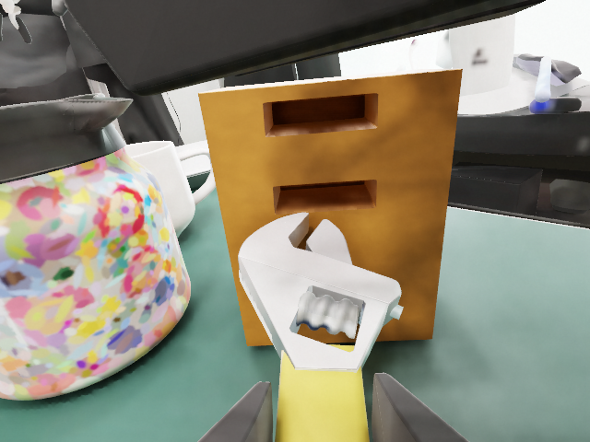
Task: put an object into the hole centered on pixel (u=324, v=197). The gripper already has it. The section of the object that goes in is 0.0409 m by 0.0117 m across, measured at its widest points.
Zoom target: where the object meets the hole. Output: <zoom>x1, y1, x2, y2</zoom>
<zoom>120, 82, 480, 442</zoom>
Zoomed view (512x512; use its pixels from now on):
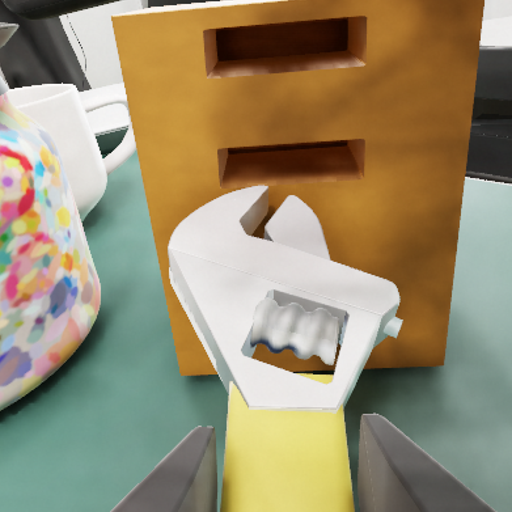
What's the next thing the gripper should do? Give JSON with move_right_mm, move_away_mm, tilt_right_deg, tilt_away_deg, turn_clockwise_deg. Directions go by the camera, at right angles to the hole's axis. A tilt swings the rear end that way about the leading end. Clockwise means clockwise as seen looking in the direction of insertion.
{"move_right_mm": 9.6, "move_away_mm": -8.1, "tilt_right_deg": 1, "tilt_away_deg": -13, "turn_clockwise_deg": -6}
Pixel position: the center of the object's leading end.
[257, 198]
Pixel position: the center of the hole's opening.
[290, 164]
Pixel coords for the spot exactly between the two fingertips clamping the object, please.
[286, 455]
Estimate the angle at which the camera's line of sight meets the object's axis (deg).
38 degrees
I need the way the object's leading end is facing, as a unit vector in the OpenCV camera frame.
[0.04, -0.61, 0.79]
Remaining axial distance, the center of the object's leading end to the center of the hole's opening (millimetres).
4.7 mm
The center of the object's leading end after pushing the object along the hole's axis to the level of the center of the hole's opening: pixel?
[258, 191]
